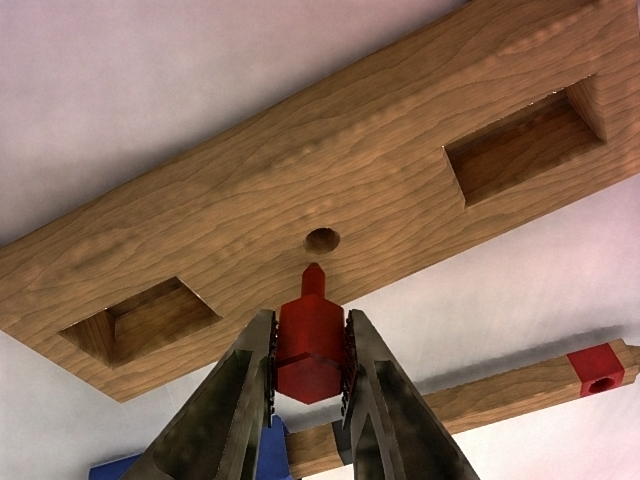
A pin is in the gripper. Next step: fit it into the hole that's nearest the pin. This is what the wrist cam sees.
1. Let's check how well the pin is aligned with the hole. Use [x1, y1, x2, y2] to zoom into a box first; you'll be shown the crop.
[210, 200, 400, 390]
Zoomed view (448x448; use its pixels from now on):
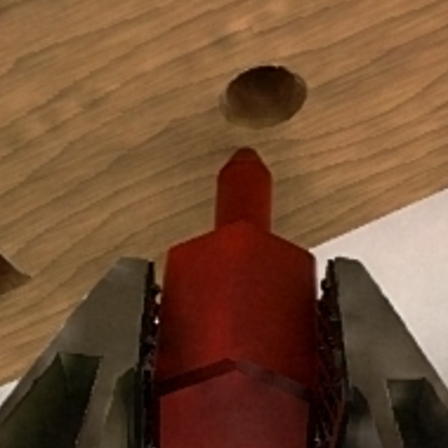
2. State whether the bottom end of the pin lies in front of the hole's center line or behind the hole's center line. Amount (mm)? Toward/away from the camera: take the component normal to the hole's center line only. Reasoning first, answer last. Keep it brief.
Leading end at (246, 155), hole at (262, 97)
Gap along the axis ≈ 1.4 mm
Pushed straight in, it lands at (244, 147)
Its miss has a component of 43.8 px away from the viewer
Scale that way ≈ 5.44 px/mm
Offset = 43.8 / 5.44 = 8.1 mm
=> Behind, 8.1 mm
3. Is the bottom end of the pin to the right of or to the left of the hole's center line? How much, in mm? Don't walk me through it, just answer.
Left, 3.8 mm
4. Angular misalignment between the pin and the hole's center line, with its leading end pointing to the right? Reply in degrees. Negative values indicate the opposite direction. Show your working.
Leading end at (246, 155)
30 mm back along its center line: (238, 328)
If it were straight, that would be at (293, 351)
The difference has a component of 47.8 px to the left
At about 9.05 px/mm, that's 47.8 / 9.05 = 5.3 mm
Its back end leans asin(5.3 / 30) = 10° that way, so its leading end points to the right
=> 10
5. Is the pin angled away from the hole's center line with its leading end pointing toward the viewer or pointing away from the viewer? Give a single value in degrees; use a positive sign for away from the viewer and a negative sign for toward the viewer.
11
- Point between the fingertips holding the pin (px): (239, 294)
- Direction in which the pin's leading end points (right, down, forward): [0.02, -0.60, 0.80]
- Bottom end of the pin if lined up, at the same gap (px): (264, 105)
